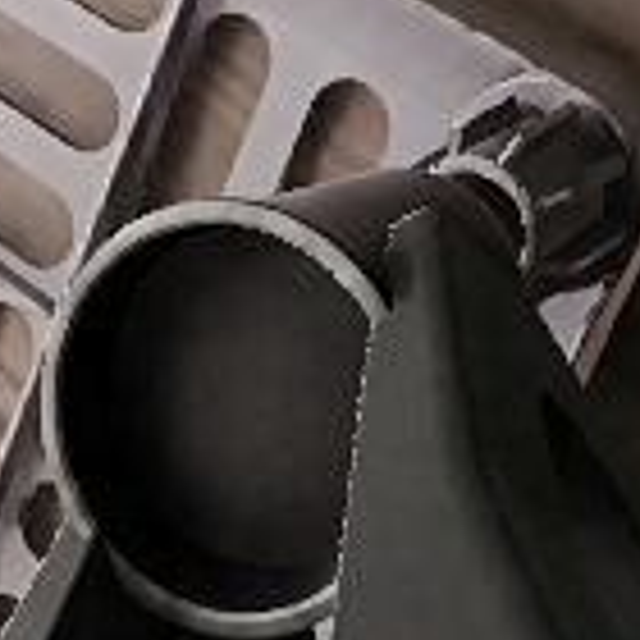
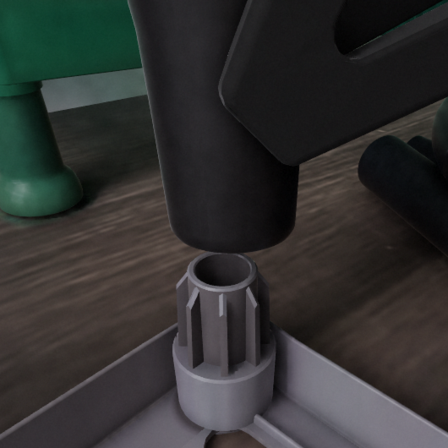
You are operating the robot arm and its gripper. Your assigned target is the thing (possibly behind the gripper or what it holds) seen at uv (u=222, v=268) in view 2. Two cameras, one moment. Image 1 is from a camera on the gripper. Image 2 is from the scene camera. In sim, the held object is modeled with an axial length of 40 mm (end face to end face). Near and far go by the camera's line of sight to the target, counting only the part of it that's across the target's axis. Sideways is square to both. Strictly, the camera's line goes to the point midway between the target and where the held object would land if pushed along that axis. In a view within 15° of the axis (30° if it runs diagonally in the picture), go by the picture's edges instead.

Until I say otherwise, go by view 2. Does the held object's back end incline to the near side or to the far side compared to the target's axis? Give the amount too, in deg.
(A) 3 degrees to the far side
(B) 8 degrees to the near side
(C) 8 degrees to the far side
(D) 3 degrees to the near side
C
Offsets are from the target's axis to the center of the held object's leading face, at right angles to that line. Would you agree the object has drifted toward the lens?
Yes
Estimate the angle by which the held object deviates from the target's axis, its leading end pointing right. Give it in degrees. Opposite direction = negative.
1
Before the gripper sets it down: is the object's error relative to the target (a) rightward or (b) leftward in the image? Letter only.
a
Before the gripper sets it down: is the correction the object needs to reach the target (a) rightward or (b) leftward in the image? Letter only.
b
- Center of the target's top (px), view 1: (470, 230)
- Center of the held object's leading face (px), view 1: (408, 291)
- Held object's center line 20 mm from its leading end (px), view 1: (330, 343)
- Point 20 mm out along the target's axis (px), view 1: (381, 282)
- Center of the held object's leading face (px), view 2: (233, 228)
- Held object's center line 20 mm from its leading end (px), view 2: (228, 112)
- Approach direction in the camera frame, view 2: [-0.07, 0.73, 0.68]
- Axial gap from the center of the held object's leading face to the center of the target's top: 10.9 mm
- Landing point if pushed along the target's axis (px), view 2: (235, 275)
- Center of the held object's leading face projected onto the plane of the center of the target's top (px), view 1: (455, 262)
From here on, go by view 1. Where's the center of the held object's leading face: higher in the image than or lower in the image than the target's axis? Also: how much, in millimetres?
1.8 mm lower
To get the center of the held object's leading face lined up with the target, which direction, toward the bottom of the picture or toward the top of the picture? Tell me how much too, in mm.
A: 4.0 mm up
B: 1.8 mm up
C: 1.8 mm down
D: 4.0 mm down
B
